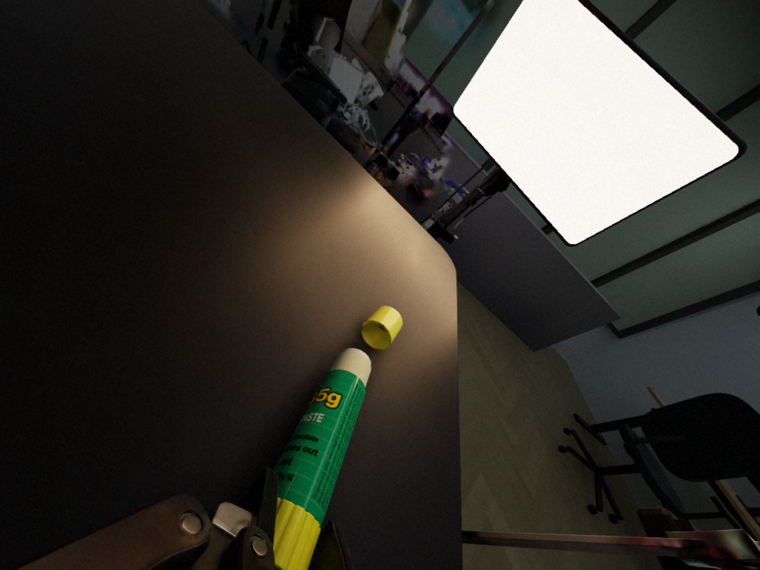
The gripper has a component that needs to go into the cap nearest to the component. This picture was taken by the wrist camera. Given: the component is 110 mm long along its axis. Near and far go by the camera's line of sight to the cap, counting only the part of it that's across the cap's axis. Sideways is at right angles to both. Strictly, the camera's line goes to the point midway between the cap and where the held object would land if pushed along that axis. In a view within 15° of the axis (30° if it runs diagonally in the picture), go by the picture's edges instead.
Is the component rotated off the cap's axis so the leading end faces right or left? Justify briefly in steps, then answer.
Leading end at x=355, y=360
50 mm back along its center line: x=329, y=420
If it were straight, that would be at x=312, y=413
The difference has a component of 17.3 px right
At about 1.73 px/mm, that's 17.3 / 1.73 = 10.0 mm
Its tail end leans asin(10.0 / 50) = 12° that way, so its leading end points left
Answer: Left
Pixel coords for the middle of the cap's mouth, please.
x=375, y=335
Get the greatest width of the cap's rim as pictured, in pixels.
32 px
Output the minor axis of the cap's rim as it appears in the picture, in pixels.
23 px
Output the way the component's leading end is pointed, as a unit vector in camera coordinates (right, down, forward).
[0.22, -0.43, 0.88]
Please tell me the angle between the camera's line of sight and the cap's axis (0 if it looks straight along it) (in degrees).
43°
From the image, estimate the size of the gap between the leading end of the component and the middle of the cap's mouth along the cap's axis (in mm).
34.9 mm
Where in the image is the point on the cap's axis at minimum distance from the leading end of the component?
x=355, y=360
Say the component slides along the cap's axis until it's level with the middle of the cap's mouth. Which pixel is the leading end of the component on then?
x=375, y=335
